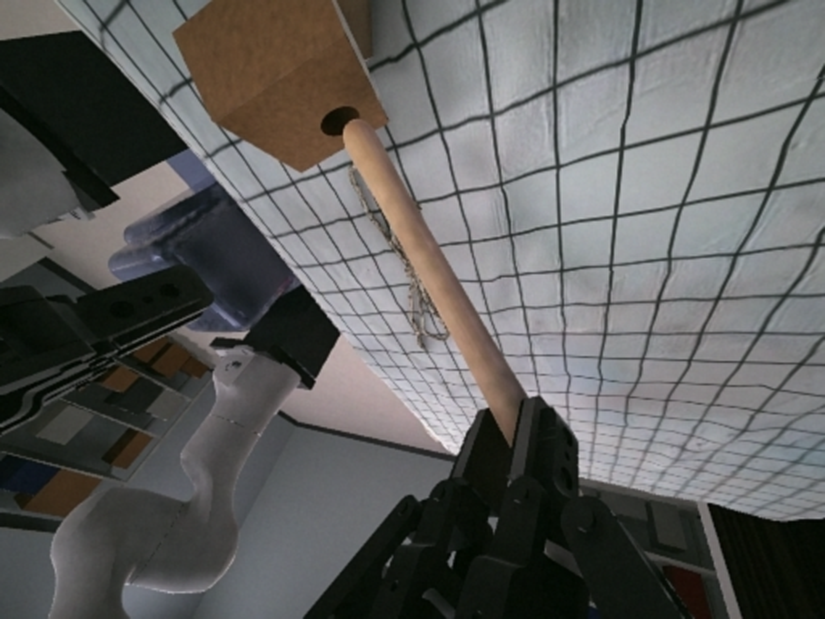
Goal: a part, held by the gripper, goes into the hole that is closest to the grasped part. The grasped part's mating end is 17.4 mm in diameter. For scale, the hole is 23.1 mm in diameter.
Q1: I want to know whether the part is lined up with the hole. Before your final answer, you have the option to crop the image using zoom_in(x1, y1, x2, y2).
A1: zoom_in(220, 20, 520, 320)
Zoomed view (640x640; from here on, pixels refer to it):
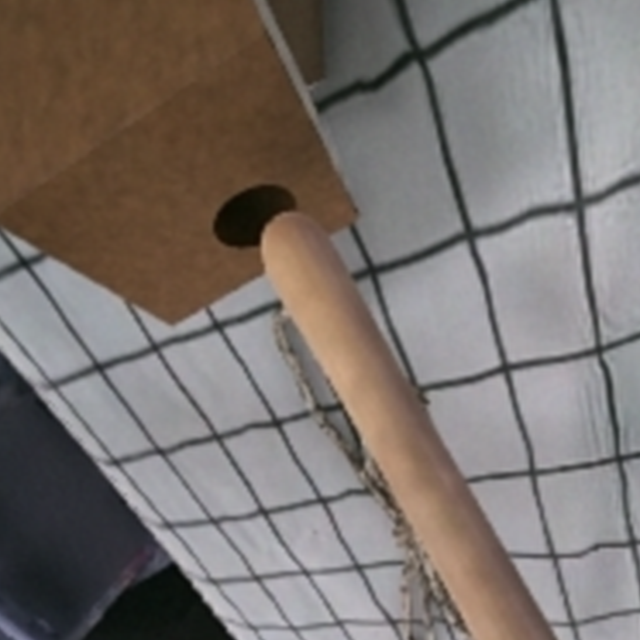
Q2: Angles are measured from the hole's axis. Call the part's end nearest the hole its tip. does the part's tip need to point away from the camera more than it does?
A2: no
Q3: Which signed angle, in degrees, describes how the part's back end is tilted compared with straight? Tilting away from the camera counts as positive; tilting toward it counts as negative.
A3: -10.6°
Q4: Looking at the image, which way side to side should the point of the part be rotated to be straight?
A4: Right
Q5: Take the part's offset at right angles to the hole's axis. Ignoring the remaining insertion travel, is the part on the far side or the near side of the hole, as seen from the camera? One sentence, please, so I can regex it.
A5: It is on the near side.
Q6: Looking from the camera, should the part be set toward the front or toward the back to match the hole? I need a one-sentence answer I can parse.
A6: It should be set toward the back.
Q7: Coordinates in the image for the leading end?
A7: [285, 233]
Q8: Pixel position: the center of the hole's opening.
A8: [255, 218]
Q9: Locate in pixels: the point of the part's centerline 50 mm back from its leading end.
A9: [383, 405]
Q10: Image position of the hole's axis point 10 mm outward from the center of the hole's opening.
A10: [271, 254]
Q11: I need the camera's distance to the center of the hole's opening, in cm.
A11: 19.3 cm
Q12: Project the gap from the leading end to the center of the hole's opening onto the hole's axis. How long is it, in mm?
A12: 14.8 mm
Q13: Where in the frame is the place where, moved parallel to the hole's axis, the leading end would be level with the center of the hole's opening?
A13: [260, 174]
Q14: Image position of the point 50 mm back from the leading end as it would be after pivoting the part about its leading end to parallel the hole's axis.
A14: [368, 428]
